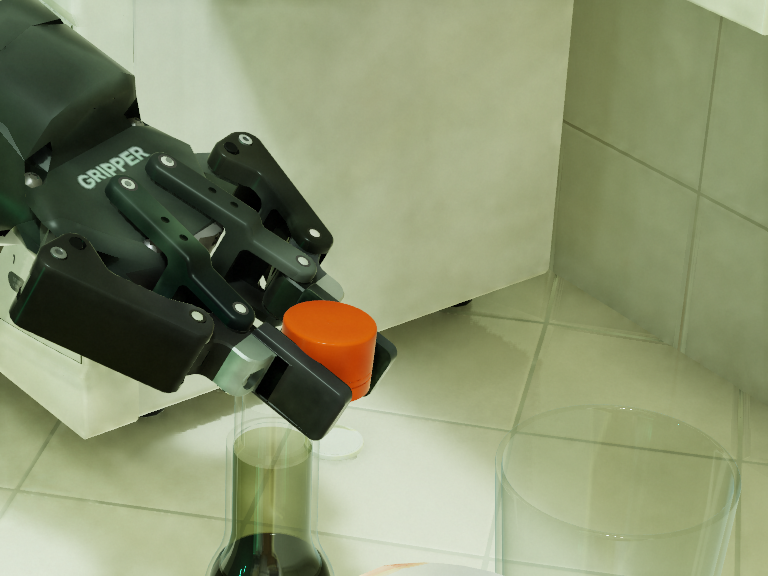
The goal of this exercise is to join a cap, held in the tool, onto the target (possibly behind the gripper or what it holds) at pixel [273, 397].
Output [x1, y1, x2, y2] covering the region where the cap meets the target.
[190, 250, 500, 560]
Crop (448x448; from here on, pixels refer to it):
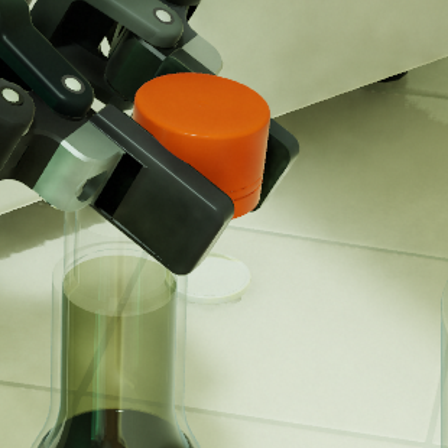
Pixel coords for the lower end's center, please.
(191, 189)
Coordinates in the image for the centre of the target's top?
(121, 213)
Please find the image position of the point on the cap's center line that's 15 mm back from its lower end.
(199, 132)
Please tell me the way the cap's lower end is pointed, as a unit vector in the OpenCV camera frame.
[-0.13, 0.89, 0.44]
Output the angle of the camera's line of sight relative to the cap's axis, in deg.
61
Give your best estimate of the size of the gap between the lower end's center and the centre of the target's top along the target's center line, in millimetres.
6
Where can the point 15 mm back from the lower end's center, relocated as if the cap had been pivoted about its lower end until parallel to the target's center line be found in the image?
(193, 132)
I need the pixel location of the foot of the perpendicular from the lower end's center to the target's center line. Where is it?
(121, 191)
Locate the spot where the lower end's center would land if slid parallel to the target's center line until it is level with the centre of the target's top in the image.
(190, 211)
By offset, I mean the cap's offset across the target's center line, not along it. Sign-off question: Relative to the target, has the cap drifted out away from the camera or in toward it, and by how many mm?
Out away from the camera, 2 mm
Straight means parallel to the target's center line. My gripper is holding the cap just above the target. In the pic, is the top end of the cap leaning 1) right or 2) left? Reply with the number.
1
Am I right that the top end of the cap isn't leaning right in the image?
No
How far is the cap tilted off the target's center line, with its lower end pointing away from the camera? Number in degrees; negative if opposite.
-1
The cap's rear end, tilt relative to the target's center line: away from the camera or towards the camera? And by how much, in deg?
1 deg away
